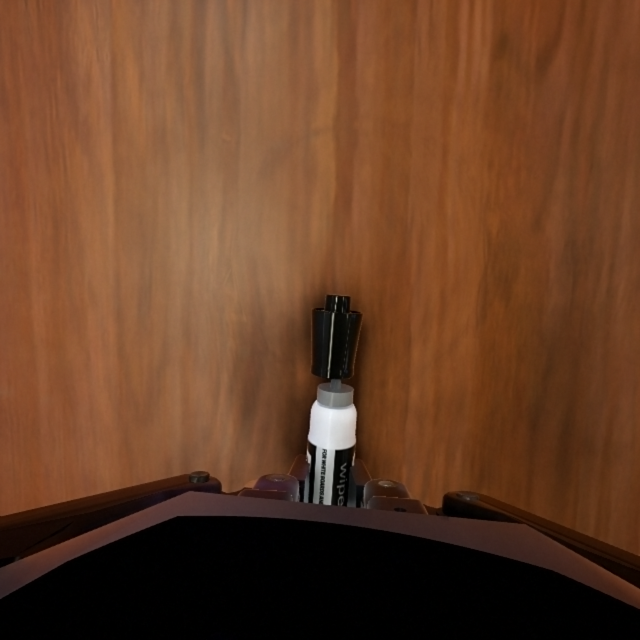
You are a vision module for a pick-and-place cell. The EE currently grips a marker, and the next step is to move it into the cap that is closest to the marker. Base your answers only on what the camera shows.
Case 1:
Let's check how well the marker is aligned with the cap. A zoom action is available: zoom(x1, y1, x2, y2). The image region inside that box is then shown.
zoom(260, 360, 400, 500)
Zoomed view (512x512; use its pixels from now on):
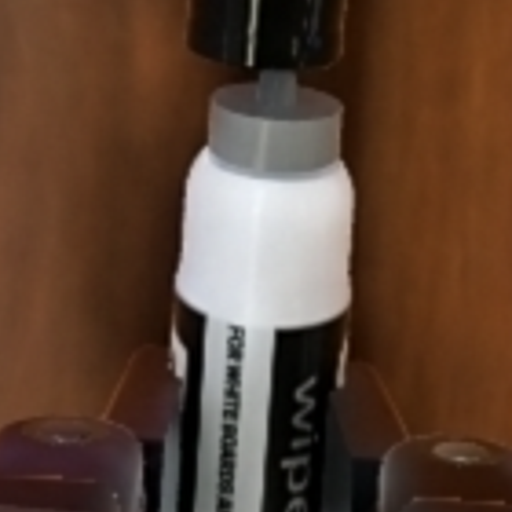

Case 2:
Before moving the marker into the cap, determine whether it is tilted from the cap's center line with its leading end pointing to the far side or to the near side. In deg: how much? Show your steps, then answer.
Leading end at (279, 63)
30 mm back along its center line: (258, 355)
If it were straight, that would be at (253, 354)
The difference has a component of 0.0 px to the near side
At about 4.77 px/mm, that's 0.0 / 4.77 = 0.0 mm
Its rear end leans asin(0.0 / 30) = 0° that way
Final answer: 0°

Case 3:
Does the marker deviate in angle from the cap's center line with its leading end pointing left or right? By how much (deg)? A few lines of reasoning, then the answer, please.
Leading end at (279, 63)
30 mm back along its center line: (258, 355)
If it were straight, that would be at (253, 354)
The difference has a component of 4.5 px right
At about 9.96 px/mm, that's 4.5 / 9.96 = 0.5 mm
Its rear end leans asin(0.5 / 30) = 1° that way, so its leading end points left
Final answer: 1° left

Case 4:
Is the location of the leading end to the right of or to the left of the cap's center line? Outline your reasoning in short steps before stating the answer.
Leading end at (279, 63), cap at (262, 50)
Gap along the axis ≈ 1.2 mm
Pushed straight in, it lands at (280, 52)
Its miss has a component of 18.0 px right
Scale that way ≈ 10.18 px/mm
Offset = 18.0 / 10.18 = 1.8 mm
Final answer: right
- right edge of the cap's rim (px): (334, 56)
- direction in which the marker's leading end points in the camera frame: [0.07, -0.99, -0.10]
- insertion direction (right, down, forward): [0.08, -0.99, -0.10]
